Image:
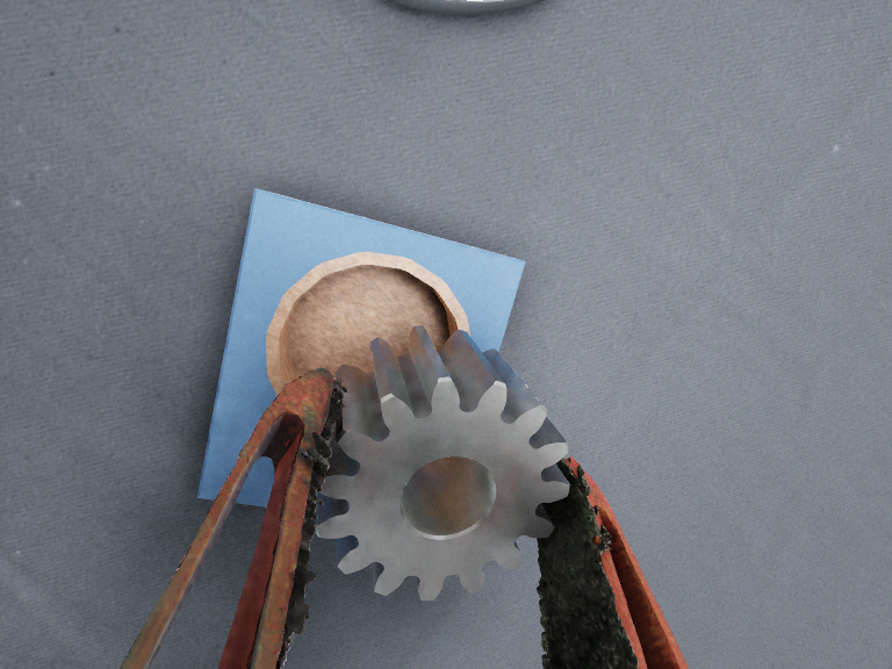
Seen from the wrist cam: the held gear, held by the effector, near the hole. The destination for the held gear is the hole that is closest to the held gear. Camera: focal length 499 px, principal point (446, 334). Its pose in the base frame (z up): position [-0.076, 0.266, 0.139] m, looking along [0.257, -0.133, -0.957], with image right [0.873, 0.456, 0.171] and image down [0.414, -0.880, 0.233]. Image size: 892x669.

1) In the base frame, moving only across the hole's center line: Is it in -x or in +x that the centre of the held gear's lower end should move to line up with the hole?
-x
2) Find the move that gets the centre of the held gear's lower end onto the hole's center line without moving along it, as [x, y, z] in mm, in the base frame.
[-12.6, 3.7, 0.0]
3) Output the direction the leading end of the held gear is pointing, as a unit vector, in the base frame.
[-0.08, 0.07, -0.99]
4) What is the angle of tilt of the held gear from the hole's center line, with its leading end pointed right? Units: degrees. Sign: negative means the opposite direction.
-1
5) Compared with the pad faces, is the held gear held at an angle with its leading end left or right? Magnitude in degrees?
0 degrees
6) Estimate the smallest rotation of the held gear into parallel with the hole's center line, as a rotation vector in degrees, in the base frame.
[-4, -4, 0]
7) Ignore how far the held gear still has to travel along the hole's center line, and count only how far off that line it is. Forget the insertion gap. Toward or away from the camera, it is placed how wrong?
Too far away from the camera
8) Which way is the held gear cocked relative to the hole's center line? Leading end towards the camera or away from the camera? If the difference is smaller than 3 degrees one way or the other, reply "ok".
towards
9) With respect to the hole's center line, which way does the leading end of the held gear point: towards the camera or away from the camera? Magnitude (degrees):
towards, 6 degrees
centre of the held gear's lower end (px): (423, 422)
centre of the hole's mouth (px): (372, 355)
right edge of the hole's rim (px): (460, 335)
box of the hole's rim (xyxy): [279, 264, 460, 438]
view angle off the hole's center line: 16 degrees
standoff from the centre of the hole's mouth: 20.0 mm
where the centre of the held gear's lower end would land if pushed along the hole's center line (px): (412, 389)
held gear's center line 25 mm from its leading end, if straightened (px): (443, 485)
